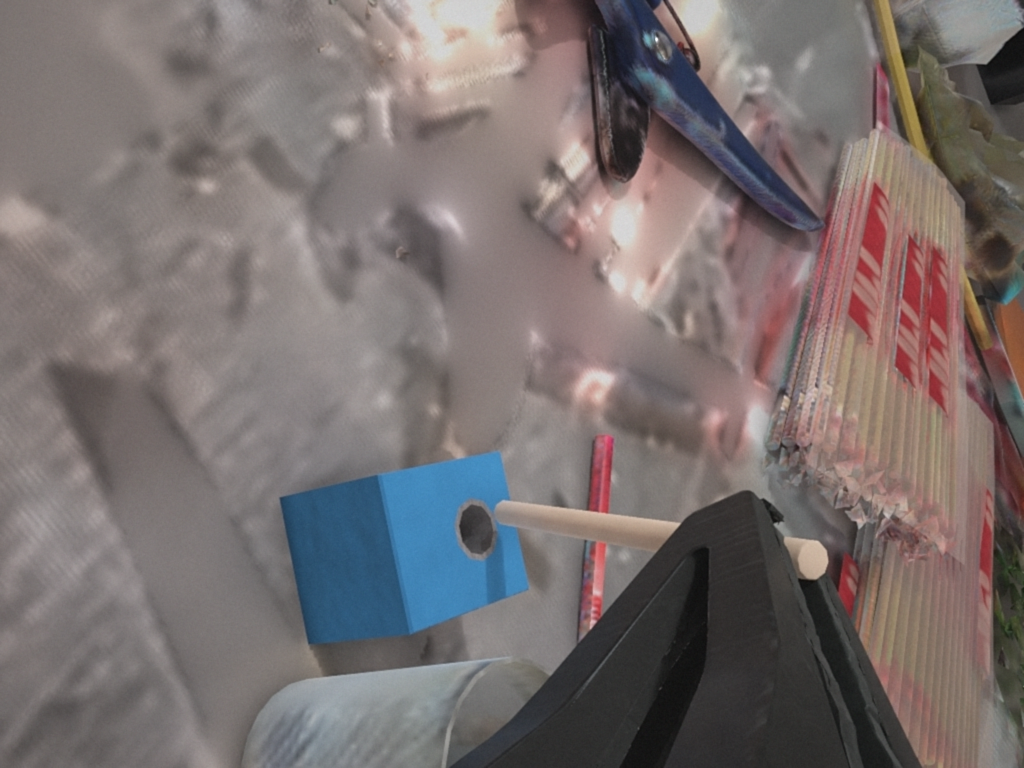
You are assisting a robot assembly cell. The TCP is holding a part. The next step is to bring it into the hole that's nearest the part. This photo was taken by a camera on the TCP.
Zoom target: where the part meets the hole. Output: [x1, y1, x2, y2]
[420, 370, 650, 600]
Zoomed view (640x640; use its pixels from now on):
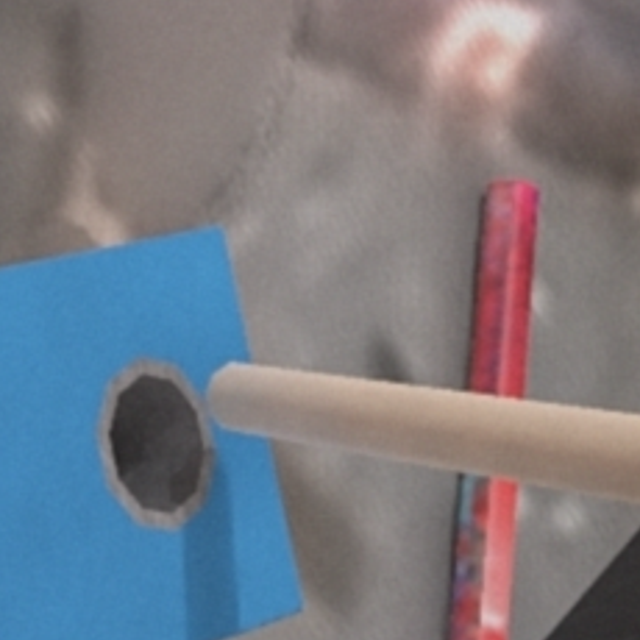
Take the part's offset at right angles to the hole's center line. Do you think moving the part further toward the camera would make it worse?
No
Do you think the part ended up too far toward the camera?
No
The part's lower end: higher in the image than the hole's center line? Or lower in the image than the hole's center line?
Higher
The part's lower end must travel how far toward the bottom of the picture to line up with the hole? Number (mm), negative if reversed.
2.3
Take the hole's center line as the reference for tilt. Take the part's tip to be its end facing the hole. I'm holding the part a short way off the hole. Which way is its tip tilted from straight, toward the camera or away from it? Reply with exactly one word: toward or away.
away
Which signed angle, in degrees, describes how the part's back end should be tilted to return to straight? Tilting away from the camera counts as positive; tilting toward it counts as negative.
+27.6°
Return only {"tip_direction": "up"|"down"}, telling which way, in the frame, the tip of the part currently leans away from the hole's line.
{"tip_direction": "up"}
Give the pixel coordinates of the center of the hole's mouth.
[157, 443]
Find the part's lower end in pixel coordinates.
[234, 396]
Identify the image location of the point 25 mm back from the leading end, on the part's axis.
[397, 421]
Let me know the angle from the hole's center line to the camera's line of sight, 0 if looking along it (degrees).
49.4
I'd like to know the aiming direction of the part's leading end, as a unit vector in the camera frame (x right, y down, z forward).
[-0.42, 0.05, 0.91]
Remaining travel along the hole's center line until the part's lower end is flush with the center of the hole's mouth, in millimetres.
5.4 mm
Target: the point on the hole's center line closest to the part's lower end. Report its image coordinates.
[215, 433]
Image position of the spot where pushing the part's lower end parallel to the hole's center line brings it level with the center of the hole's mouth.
[176, 406]
